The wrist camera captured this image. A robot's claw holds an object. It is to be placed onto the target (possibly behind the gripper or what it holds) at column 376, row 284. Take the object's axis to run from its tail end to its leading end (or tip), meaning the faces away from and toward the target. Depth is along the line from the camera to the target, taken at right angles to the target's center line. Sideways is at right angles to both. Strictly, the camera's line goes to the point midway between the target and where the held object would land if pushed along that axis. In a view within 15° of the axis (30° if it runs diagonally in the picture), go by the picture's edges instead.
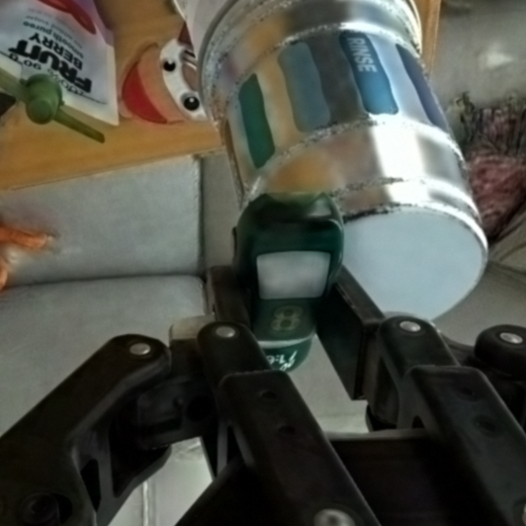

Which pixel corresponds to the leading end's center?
(271,280)
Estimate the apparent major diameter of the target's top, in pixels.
224 px
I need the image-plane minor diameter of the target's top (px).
127 px
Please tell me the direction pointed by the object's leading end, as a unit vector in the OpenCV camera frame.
[-0.03, -0.77, 0.64]
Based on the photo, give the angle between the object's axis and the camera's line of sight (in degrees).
53°
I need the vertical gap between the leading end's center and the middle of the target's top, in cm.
0.43 cm
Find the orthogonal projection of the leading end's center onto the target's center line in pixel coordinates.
(380,295)
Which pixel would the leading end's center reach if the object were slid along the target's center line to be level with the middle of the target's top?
(269,268)
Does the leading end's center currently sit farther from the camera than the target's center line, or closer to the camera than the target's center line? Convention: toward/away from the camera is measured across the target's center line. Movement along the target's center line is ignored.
Closer
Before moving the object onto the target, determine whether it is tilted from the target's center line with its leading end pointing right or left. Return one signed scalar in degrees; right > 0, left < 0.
0
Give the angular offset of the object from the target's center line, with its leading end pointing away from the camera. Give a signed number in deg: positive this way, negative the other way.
-1
